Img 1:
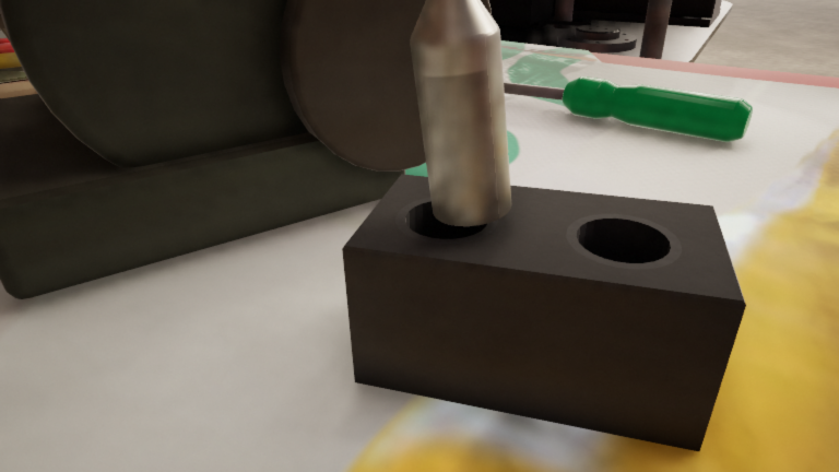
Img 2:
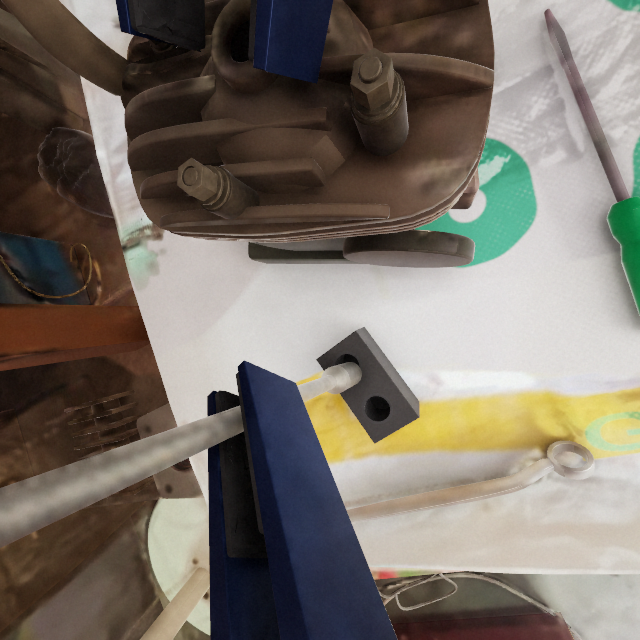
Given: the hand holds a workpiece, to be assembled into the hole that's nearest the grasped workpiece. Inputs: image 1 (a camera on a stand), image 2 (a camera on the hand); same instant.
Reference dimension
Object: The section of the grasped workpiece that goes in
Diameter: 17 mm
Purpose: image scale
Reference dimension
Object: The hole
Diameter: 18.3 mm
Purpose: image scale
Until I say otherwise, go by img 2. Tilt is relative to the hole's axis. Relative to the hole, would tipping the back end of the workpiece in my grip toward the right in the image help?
Yes

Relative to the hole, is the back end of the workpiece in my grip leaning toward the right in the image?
No

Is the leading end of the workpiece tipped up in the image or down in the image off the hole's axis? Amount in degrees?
Down, 5°

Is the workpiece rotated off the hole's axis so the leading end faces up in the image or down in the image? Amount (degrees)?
Down, 5°

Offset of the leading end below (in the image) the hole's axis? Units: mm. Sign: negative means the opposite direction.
+4.4

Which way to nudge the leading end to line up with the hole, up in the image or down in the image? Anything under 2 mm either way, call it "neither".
Up
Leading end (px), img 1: (472, 209)
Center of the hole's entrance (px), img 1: (446, 218)
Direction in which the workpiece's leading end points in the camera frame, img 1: [0.13, 0.87, 0.47]
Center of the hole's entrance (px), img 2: (347, 366)
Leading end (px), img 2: (350, 373)
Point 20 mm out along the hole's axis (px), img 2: (340, 372)
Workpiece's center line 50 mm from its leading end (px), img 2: (324, 384)
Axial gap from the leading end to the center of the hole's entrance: 2.9 mm
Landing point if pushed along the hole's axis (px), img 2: (351, 372)
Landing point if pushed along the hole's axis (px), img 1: (471, 221)
